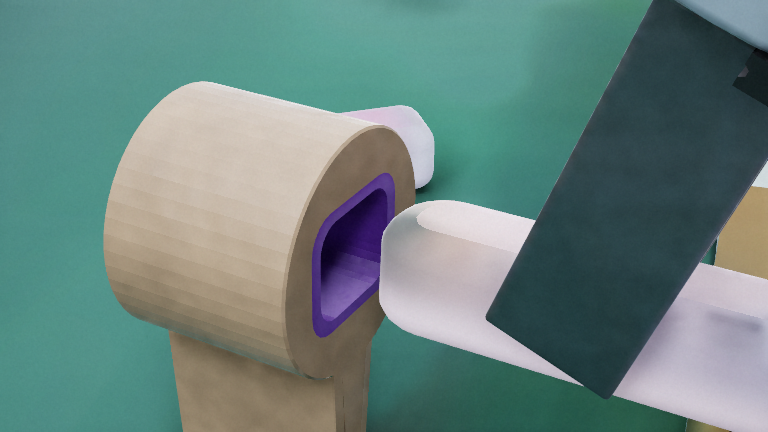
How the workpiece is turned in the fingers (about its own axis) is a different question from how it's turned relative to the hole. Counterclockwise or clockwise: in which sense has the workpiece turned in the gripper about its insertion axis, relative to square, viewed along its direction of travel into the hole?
Clockwise

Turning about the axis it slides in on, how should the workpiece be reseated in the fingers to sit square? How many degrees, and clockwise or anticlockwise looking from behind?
4 degrees anticlockwise

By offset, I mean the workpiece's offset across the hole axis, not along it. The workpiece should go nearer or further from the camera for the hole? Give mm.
Further, 1 mm.

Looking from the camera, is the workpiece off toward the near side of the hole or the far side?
Near side

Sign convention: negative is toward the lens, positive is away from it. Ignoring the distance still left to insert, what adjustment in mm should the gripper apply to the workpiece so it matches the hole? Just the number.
1

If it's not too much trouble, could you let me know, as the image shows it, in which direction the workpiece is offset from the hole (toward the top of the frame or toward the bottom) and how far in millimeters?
Toward the top of the frame, 2 mm

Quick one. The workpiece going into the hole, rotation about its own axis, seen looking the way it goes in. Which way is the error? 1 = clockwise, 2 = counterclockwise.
1

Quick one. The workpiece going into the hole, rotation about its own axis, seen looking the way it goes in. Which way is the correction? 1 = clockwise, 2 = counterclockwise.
2

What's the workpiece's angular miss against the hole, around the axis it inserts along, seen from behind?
4 degrees clockwise
